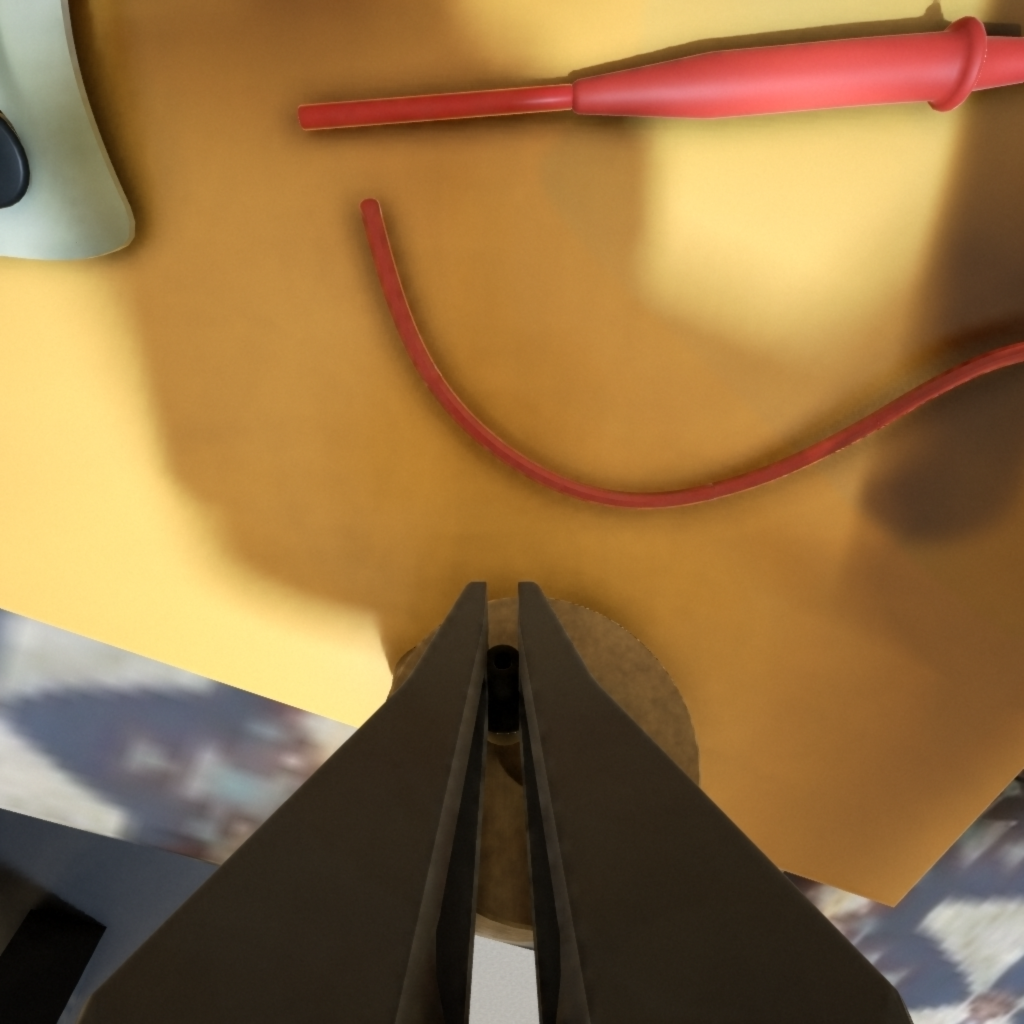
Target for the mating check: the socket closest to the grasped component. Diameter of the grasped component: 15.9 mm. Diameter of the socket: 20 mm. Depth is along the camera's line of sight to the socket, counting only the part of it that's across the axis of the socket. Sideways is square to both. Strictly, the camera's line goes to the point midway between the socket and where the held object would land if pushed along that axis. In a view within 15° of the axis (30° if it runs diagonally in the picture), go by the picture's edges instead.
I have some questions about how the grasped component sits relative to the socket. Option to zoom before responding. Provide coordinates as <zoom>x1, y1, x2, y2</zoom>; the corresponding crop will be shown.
<zoom>320, 520, 660, 860</zoom>
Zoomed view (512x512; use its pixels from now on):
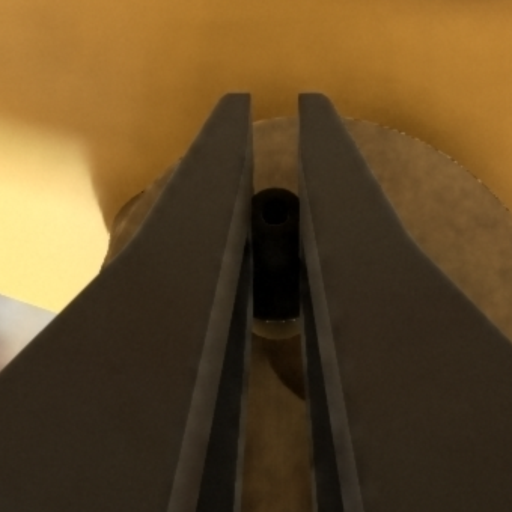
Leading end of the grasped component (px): (277, 300)
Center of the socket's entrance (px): (338, 328)
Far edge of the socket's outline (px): (371, 262)
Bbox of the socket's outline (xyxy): [260, 251, 415, 412]
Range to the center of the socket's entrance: 13.1 cm
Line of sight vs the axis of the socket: 21 deg
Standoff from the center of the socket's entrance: 3.3 mm
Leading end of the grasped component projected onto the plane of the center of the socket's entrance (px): (273, 309)
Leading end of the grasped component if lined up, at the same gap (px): (343, 319)
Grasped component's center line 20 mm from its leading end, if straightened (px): (305, 237)
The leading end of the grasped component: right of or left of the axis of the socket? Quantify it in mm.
Left, 8.2 mm
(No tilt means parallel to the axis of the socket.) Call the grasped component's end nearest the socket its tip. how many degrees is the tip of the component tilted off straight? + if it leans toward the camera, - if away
+2°
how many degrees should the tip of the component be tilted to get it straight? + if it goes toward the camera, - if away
-2°
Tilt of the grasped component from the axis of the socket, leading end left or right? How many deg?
Right, 12 deg
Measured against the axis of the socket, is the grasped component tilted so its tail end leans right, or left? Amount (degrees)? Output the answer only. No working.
Left, 12 deg
